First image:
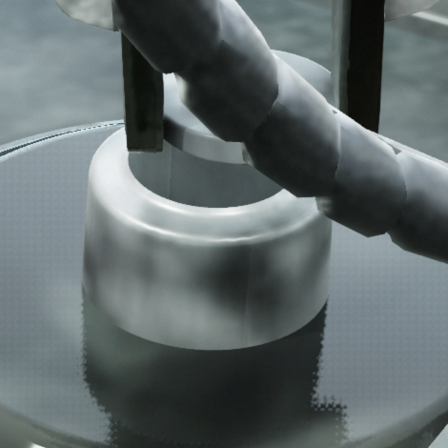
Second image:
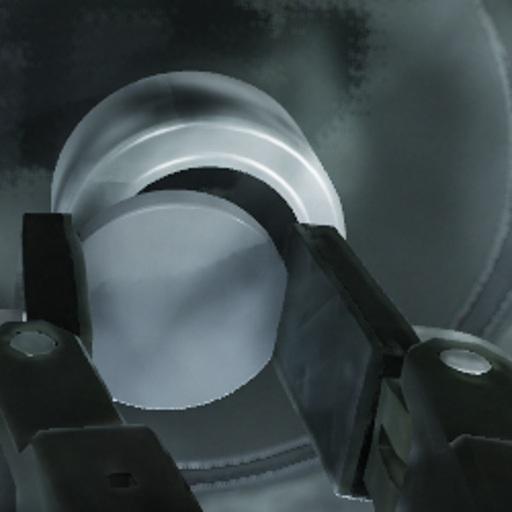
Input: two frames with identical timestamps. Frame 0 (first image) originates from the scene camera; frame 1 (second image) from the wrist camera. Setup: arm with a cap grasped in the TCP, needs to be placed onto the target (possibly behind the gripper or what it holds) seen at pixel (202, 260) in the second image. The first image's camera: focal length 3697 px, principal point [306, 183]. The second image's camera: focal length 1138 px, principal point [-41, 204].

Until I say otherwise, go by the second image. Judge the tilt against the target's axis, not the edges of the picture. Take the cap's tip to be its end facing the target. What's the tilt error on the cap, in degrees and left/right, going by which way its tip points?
2° left
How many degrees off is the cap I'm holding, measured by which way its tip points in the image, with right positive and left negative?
-2°
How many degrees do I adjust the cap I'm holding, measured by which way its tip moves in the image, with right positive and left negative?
2°
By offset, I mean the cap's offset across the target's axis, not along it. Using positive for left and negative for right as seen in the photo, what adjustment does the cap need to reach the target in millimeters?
-7 mm
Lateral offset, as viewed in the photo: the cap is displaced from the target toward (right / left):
Left
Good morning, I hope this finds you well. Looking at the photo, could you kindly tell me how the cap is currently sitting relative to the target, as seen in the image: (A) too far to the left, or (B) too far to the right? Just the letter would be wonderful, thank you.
A
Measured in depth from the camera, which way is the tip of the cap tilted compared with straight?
Toward the camera
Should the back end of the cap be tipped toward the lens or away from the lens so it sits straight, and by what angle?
Toward the lens, 3°
